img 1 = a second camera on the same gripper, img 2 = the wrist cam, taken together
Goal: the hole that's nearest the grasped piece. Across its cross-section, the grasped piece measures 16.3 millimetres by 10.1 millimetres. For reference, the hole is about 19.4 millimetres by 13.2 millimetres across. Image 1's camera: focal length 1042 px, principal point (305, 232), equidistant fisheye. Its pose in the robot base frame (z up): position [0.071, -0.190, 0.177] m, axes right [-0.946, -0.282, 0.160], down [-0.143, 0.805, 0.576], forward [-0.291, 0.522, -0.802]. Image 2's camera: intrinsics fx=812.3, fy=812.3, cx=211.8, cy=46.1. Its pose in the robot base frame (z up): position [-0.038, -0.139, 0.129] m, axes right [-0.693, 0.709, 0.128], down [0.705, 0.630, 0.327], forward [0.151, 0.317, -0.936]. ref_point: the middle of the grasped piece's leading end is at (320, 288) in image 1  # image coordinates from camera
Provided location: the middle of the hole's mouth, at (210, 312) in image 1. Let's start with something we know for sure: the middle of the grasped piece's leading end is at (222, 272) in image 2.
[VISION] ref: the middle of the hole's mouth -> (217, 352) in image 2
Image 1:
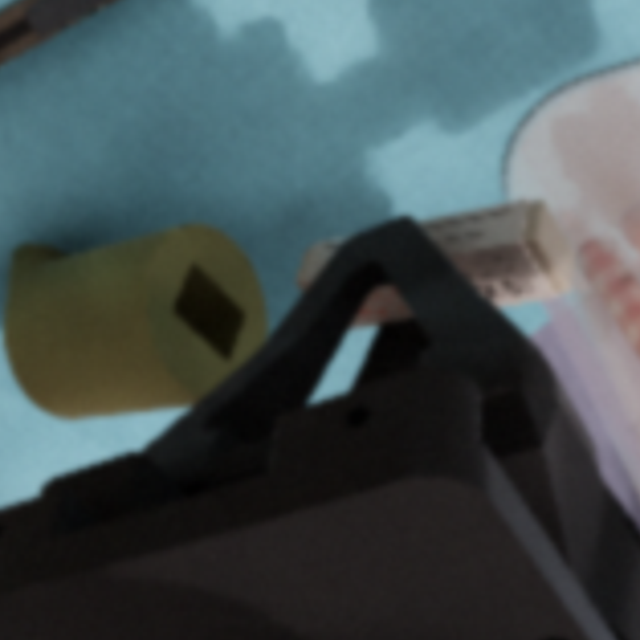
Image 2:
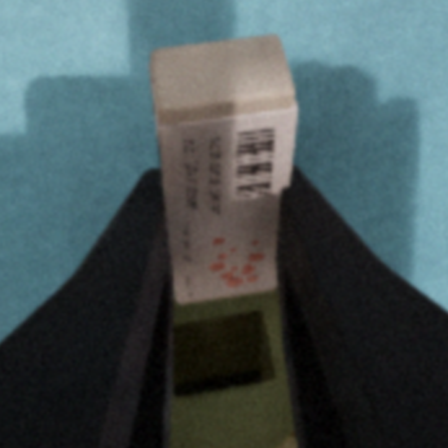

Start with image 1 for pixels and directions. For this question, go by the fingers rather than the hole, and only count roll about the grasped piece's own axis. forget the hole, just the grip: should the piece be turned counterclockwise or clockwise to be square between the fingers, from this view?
clockwise
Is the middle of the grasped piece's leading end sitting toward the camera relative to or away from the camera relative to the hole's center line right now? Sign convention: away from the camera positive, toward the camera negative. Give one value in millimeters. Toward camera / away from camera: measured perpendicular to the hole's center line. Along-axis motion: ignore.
3.2
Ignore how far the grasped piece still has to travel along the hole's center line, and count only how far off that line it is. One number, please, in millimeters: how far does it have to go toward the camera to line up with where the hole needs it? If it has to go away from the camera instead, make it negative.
+3.2 mm
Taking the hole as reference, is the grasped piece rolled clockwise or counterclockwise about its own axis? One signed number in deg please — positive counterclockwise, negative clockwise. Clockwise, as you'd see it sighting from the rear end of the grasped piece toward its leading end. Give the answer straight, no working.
-0.4
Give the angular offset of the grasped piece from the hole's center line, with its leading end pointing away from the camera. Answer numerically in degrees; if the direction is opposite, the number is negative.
-0.8
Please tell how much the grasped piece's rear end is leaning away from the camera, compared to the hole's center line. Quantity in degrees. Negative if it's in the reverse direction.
0.8
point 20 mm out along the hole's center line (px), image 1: (284, 297)
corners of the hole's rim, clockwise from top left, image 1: (192, 260), (246, 313), (228, 363), (172, 310)
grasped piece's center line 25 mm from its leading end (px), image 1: (429, 269)
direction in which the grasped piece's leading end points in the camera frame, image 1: [-0.81, 0.17, 0.57]
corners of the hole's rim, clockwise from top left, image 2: (160, 327), (262, 309), (277, 379), (169, 398)
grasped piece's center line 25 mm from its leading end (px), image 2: (222, 189)
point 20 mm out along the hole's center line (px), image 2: (213, 306)
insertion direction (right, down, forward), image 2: [0.04, 0.66, 0.75]
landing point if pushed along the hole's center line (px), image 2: (226, 337)
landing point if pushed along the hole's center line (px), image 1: (219, 308)
